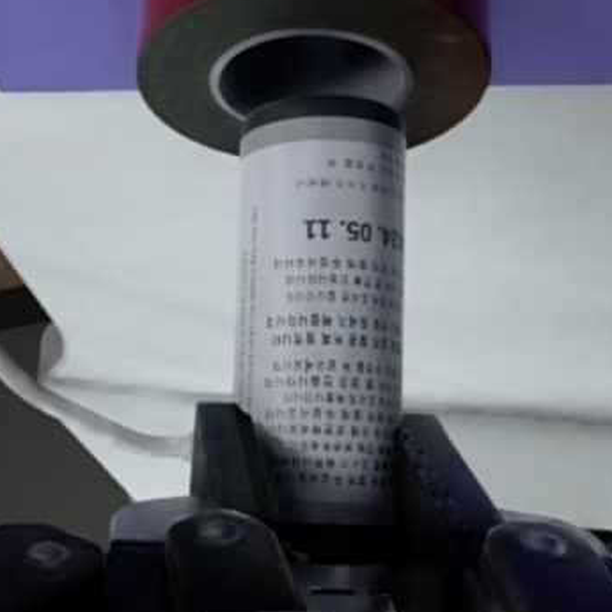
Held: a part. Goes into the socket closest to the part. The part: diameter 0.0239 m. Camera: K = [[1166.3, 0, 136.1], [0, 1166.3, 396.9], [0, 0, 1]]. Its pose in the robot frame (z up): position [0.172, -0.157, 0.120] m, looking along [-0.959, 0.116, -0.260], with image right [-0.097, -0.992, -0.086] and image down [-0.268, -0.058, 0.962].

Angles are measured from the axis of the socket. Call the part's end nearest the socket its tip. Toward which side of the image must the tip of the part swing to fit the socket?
Right
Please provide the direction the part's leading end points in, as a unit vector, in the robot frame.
[0.16, 0.03, -0.99]
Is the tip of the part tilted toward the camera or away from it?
toward
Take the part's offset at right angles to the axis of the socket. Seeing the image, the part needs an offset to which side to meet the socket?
The left
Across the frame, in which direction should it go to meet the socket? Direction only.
left
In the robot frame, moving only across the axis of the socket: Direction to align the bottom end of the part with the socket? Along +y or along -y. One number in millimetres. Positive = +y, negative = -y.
2.1
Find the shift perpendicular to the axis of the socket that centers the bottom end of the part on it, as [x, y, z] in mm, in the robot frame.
[-0.1, 2.1, 0.0]
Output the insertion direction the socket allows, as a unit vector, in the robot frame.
[0.00, 0.00, -1.00]
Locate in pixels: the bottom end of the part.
(322, 119)
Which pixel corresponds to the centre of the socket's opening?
(310, 86)
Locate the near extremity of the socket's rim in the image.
(312, 35)
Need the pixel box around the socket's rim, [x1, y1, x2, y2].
[219, 35, 402, 129]
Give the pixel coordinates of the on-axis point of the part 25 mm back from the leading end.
(319, 287)
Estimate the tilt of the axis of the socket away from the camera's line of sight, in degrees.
59.6
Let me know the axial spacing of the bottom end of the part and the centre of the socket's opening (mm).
5.5
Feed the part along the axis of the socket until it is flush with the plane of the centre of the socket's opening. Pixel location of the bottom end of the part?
(324, 86)
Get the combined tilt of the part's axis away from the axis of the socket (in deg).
9.5
